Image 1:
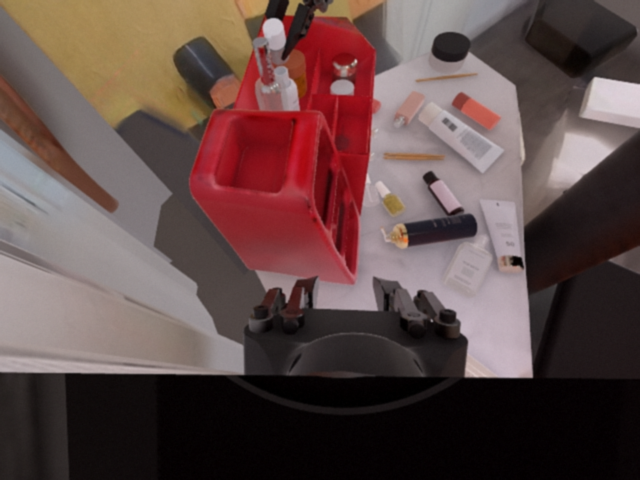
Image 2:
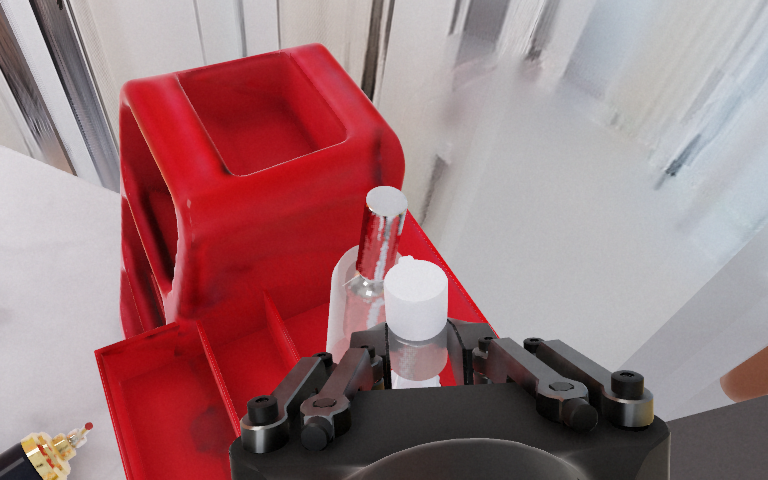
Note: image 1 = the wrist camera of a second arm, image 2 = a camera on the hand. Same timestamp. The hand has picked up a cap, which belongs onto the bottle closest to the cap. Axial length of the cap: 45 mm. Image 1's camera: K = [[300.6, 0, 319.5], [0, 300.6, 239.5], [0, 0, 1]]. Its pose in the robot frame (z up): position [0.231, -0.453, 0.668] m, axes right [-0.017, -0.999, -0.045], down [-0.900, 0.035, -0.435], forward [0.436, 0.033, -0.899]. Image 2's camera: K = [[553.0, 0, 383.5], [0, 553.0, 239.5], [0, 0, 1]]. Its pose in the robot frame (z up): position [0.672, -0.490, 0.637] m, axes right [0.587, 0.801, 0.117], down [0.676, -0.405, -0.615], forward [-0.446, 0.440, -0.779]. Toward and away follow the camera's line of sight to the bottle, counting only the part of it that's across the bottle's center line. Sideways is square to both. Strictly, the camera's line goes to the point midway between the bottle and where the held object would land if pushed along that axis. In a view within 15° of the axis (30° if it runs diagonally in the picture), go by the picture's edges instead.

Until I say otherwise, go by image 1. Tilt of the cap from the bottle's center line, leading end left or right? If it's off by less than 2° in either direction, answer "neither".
right
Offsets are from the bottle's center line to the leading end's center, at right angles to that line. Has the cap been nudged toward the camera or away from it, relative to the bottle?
Toward it
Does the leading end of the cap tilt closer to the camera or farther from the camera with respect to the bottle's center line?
farther
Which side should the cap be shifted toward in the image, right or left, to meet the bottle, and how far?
Left, 2.3 mm
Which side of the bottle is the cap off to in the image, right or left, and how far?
Right, 2.3 mm
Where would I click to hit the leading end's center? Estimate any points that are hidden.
(279, 56)
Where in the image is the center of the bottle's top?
(280, 70)
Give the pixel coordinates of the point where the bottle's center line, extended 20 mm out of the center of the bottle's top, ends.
(277, 56)
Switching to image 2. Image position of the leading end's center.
(417, 357)
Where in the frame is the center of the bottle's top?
(418, 381)
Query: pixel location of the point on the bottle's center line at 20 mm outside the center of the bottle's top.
(426, 361)
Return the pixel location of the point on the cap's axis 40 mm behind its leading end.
(415, 288)
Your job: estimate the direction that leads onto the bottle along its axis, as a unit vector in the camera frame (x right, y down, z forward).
[-0.12, 0.62, 0.78]
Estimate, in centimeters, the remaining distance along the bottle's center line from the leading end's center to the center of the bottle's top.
2.12 cm
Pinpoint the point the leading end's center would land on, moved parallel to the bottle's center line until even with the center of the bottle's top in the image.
(409, 379)
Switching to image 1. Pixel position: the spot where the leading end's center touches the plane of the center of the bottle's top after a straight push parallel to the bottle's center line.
(282, 72)
